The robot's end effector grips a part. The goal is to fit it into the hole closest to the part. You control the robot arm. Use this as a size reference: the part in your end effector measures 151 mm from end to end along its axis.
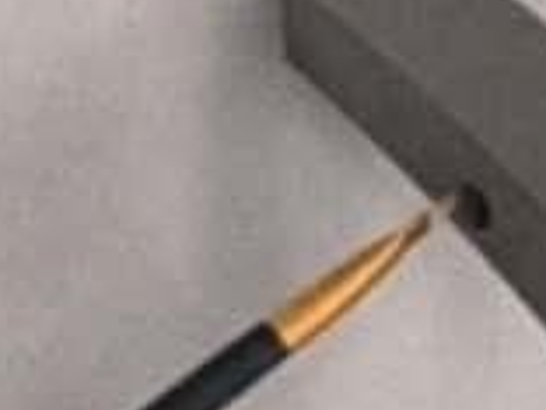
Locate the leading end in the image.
[457, 197]
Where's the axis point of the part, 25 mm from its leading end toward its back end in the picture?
[354, 277]
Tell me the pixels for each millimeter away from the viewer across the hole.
2.6
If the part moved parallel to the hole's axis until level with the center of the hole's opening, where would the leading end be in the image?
[464, 193]
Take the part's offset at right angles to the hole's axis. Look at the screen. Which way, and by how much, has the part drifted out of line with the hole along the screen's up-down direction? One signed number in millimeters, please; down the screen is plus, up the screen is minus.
-3.1 mm
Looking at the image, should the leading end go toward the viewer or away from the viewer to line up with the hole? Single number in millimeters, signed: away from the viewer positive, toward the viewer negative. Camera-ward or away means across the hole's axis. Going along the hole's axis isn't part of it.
-0.2
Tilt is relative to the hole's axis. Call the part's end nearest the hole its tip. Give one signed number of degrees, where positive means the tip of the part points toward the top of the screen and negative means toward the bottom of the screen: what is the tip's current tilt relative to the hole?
4
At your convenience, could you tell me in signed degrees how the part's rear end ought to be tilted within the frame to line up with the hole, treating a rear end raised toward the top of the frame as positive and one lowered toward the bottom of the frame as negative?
+4°
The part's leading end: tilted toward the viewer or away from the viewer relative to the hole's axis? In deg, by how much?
0°
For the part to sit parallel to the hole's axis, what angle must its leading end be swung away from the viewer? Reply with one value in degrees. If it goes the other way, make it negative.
0
